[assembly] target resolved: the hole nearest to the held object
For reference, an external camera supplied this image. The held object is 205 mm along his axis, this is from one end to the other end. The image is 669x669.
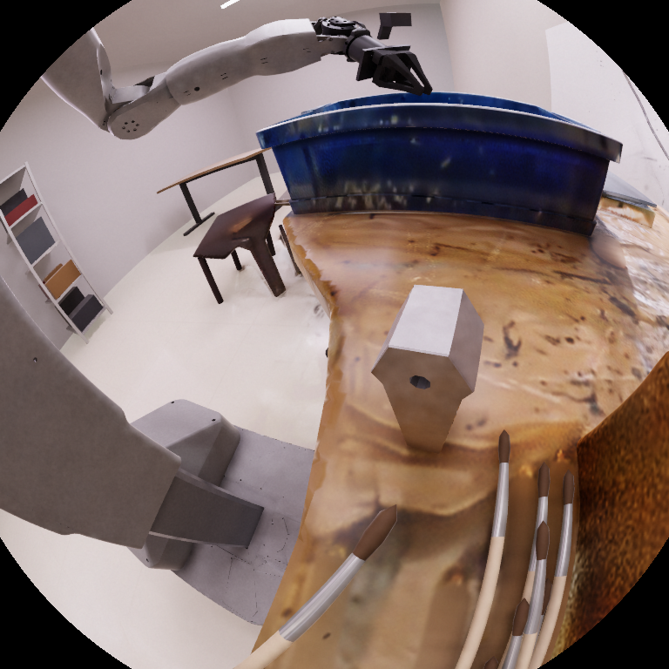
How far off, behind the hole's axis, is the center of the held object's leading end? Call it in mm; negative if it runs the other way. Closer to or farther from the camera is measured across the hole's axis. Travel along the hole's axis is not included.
8.5

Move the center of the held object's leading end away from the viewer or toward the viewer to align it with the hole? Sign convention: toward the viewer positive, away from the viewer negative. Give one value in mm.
8.5

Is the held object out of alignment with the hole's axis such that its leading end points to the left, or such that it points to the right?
Right

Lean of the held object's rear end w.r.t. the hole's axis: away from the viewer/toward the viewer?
Away

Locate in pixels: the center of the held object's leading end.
(396, 504)

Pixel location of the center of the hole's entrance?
(420, 382)

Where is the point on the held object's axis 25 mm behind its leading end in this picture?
(344, 574)

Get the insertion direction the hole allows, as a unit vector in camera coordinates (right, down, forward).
[0.44, -0.70, 0.55]

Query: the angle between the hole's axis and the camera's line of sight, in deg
58

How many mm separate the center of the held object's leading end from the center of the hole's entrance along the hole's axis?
34.6 mm

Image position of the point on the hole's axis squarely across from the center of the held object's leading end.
(376, 492)

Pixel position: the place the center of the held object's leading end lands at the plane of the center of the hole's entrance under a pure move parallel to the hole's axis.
(434, 401)
